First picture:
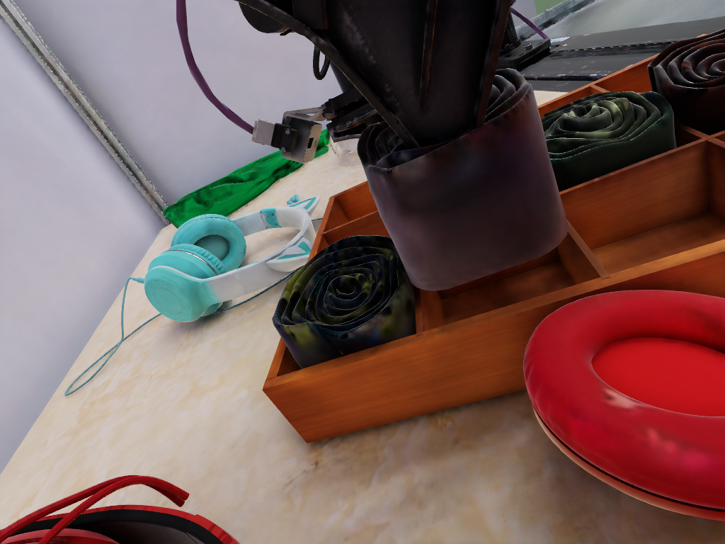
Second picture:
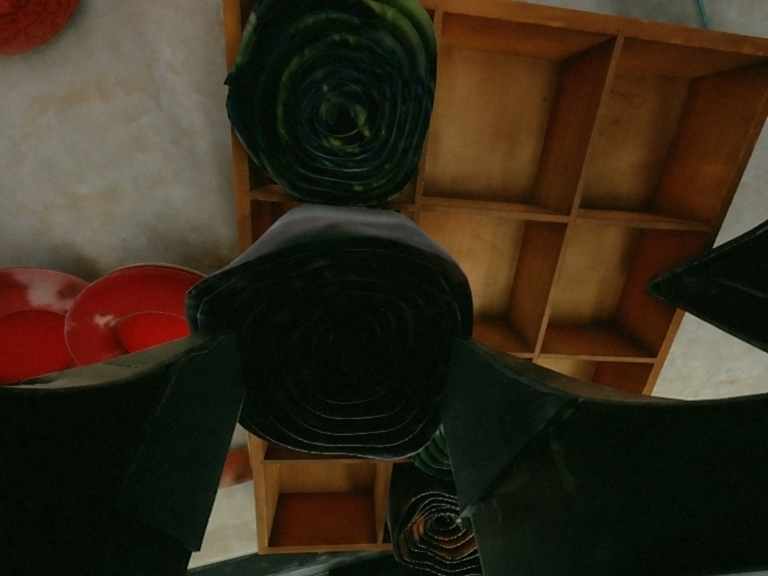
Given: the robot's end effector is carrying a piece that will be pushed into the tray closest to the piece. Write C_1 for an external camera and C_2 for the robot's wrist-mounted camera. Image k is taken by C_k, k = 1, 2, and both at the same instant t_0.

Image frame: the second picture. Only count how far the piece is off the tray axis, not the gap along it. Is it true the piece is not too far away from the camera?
Yes
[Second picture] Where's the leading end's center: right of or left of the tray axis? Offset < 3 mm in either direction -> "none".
right
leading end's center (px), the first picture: (478, 236)
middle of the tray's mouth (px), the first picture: (490, 259)
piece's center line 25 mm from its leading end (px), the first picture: (463, 197)
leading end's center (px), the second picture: (346, 287)
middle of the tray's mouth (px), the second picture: (332, 281)
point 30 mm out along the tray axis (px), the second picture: (328, 303)
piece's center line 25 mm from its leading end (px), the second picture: (346, 306)
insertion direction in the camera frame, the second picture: [-0.08, -0.35, 0.93]
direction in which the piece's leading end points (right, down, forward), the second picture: [-0.09, -0.34, 0.94]
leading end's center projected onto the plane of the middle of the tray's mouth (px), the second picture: (347, 280)
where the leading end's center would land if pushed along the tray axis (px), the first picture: (485, 253)
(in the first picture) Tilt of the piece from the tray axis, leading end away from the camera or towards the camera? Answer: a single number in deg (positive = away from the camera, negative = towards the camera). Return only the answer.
0
